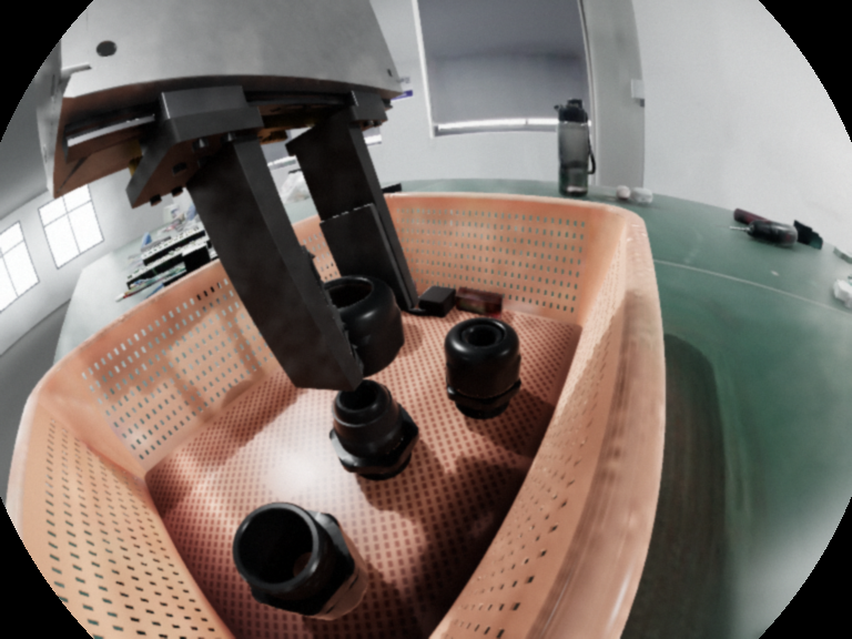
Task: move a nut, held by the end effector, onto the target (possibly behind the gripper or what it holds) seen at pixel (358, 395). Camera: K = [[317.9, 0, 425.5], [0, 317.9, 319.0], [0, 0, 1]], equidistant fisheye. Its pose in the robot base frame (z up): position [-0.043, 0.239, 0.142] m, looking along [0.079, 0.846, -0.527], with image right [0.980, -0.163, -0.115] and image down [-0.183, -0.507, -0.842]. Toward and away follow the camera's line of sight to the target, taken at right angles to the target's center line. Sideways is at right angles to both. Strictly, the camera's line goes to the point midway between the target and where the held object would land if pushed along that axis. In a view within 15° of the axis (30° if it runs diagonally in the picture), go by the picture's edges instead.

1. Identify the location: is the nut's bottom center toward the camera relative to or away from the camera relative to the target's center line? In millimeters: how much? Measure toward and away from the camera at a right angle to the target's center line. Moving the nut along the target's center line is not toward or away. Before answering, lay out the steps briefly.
Bottom at (355,349), target at (358,395)
Gap along the axis ≈ 18.4 mm
Pushed straight on, it lands at (365,382)
Its miss has a component of 9.9 px away from the camera
Scale that way ≈ 1.53 px/mm
Offset = 9.9 / 1.53 = 6.5 mm
Answer: Away, 6.5 mm
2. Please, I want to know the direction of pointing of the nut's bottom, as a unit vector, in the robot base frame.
[-0.03, 0.01, -1.00]
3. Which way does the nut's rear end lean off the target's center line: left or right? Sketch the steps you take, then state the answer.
Bottom at (355,349)
20 mm back along its center line: (344,307)
If it were straight, that would be at (342,307)
The difference has a component of 1.5 px right
At about 2.65 px/mm, that's 1.5 / 2.65 = 0.6 mm
Its rear end leans asin(0.6 / 20) = 2° that way, so its bottom points left
Answer: Right
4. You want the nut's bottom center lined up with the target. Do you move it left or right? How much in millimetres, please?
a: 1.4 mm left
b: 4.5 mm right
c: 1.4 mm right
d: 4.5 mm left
d
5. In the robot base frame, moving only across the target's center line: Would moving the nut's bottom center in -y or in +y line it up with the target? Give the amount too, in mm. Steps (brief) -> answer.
Move right ≈ -4.5 mm, along [0.98, 0.21, 0.00]
Move away from the camera ≈ -6.5 mm, along [-0.21, 0.98, 0.00]
y: -4.5 × 0.21 + -6.5 × 0.98 = -7.3 mm
Answer: -y, 7.3 mm
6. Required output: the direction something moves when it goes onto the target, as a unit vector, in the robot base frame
[0.00, 0.00, -1.00]
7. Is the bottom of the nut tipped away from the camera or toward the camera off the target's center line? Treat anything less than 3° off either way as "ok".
ok
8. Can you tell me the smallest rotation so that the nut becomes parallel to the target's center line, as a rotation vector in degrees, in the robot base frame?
[-1, -2, 0]
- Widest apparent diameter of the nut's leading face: 93 px
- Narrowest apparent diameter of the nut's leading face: 55 px
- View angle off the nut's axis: 54°
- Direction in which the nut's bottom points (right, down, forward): [0.08, 0.84, 0.54]
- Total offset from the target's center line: 7.9 mm
